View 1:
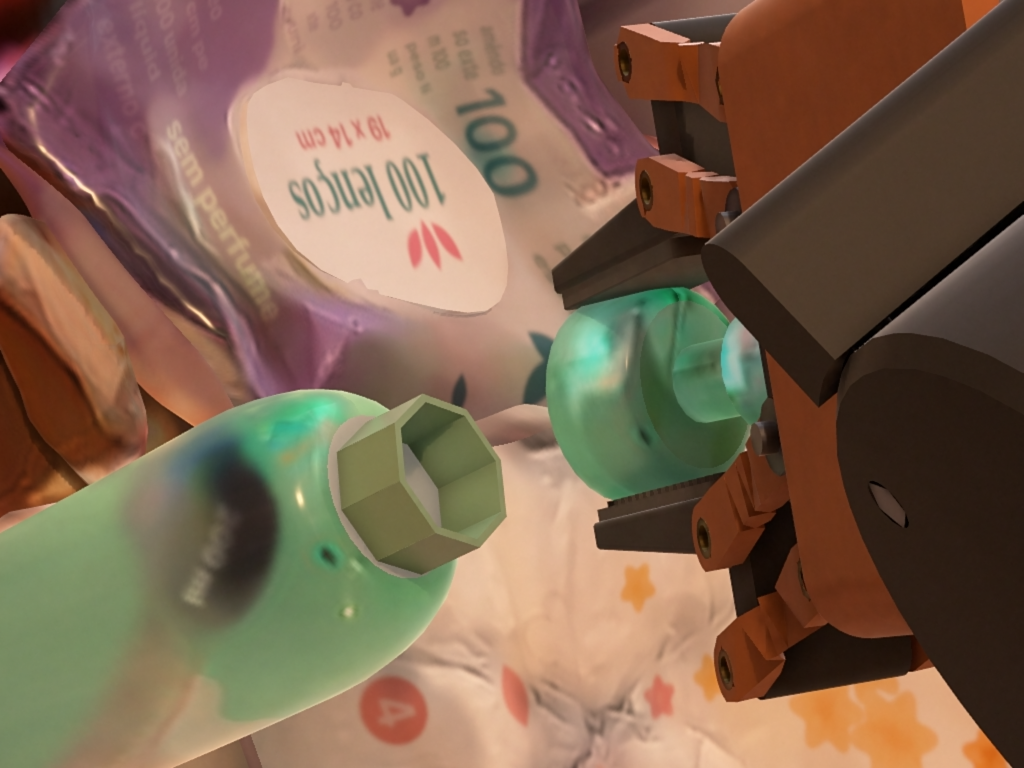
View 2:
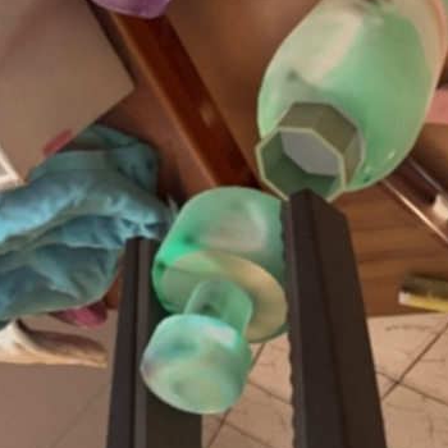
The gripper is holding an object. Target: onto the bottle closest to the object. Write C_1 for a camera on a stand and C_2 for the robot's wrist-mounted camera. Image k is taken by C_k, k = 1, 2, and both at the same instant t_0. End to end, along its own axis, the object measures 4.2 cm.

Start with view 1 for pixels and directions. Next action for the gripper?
Tilt the object's tail end 11° up in the image and 6° away from the camera, pivoting on its leading end. Move the object 1.6 mm up in the image and 1.5 mm toward the camera. Then guide it straight on.
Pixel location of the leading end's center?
(612, 402)
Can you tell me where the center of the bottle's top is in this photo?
(451, 469)
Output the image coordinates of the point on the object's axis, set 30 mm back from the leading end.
(753, 372)
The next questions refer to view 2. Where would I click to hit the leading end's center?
(244, 244)
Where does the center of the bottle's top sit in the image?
(299, 168)
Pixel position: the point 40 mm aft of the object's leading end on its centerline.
(189, 381)
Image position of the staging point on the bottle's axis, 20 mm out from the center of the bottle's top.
(270, 211)
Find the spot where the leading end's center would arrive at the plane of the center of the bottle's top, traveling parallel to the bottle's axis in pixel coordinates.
(301, 161)
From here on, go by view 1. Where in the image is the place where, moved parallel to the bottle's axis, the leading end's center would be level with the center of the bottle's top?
(460, 476)
